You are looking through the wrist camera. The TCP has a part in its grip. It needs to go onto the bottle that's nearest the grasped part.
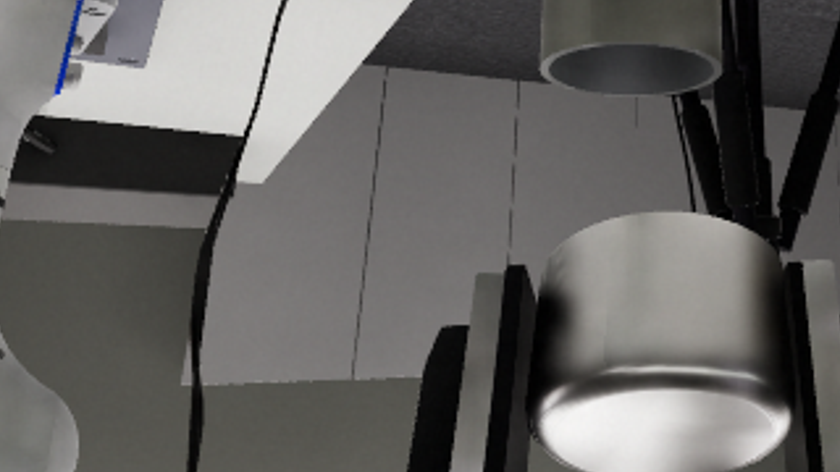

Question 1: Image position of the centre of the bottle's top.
[632, 72]

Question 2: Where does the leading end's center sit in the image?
[664, 275]

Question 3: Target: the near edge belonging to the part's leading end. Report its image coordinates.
[667, 203]

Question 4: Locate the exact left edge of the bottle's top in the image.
[539, 71]

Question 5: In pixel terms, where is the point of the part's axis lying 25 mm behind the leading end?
[664, 430]

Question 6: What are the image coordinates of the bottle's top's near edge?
[630, 41]

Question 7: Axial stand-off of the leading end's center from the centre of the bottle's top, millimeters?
35.1 mm

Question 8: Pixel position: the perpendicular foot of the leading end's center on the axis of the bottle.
[629, 276]

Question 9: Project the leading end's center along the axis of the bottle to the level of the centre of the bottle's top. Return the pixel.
[664, 71]

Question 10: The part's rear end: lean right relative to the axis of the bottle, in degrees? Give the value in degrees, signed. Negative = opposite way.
-0.5

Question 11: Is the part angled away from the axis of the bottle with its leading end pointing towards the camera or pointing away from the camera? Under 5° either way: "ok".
Away

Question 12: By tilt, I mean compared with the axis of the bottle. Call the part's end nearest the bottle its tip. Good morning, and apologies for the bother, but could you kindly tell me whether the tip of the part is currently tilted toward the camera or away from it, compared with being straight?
Away
